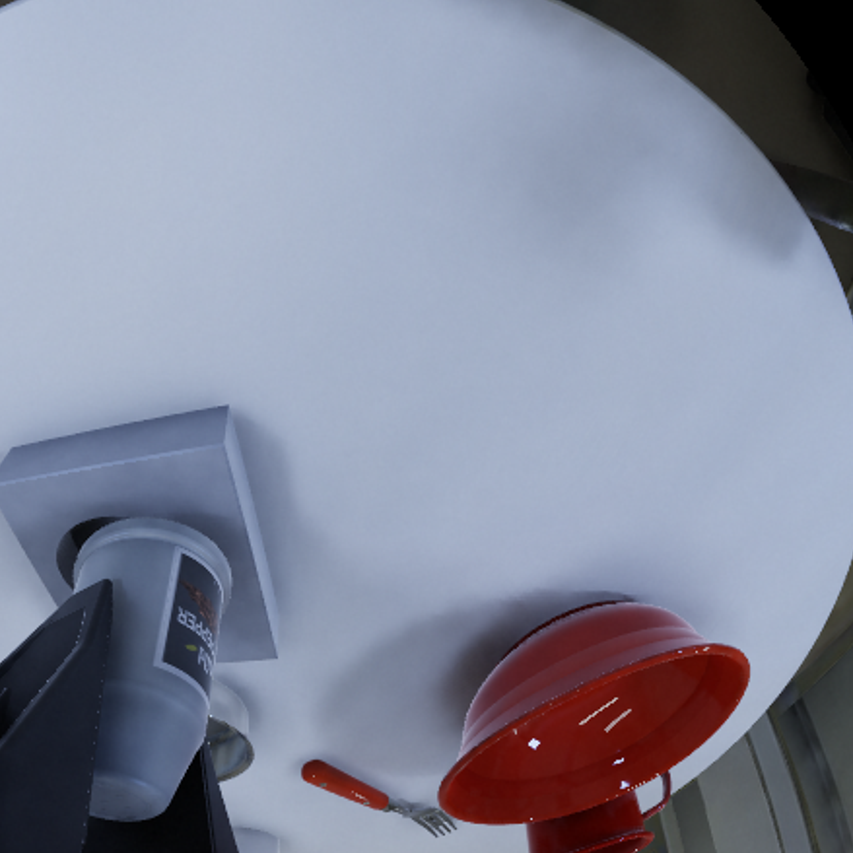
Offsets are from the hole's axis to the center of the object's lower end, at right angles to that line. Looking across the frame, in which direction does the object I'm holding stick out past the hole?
To the right.
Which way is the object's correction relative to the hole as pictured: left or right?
Left
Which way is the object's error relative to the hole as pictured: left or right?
Right
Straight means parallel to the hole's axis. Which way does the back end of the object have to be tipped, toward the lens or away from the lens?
Away from the lens
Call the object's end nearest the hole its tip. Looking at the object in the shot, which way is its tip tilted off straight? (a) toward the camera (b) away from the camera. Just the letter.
b
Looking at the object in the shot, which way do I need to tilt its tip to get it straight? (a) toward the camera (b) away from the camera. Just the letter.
a
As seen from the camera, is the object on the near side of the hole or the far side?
near
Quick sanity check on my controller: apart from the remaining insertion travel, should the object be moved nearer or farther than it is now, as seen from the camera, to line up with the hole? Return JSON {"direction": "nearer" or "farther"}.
{"direction": "farther"}
